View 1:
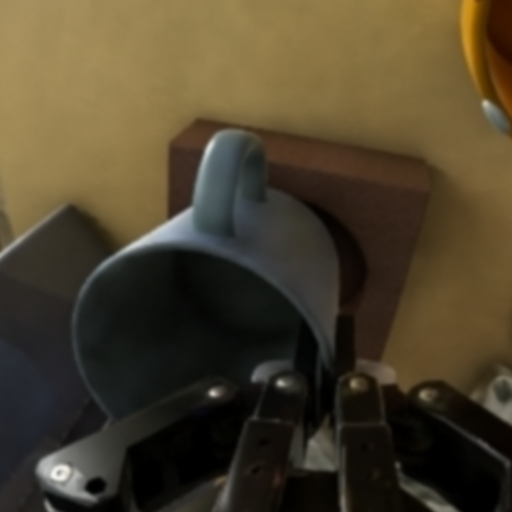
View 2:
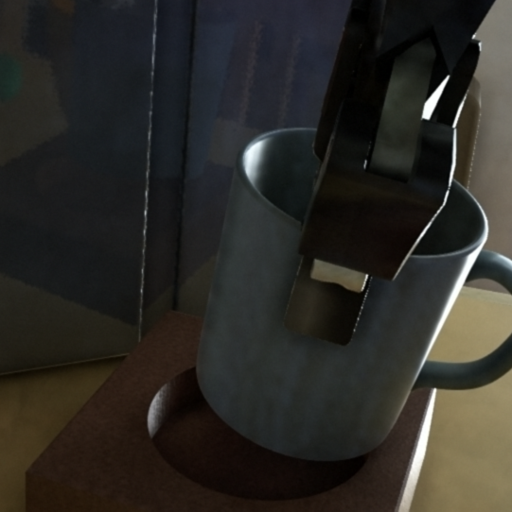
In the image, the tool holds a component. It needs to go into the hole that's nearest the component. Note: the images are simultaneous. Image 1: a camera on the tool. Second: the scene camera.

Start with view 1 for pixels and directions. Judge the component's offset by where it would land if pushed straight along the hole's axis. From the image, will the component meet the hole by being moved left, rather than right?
No

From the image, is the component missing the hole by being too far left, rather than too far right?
Yes

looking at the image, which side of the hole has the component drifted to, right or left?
left

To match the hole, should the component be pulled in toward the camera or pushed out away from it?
Pushed out

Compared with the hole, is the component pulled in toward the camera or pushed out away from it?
Pulled in

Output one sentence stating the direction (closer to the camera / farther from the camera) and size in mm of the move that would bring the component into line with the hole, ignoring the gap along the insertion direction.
Move it 7 mm farther from the camera.

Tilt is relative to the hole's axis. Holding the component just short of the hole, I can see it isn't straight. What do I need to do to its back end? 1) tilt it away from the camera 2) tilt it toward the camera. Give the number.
1

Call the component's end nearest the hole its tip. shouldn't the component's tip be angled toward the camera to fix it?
yes

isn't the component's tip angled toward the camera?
no
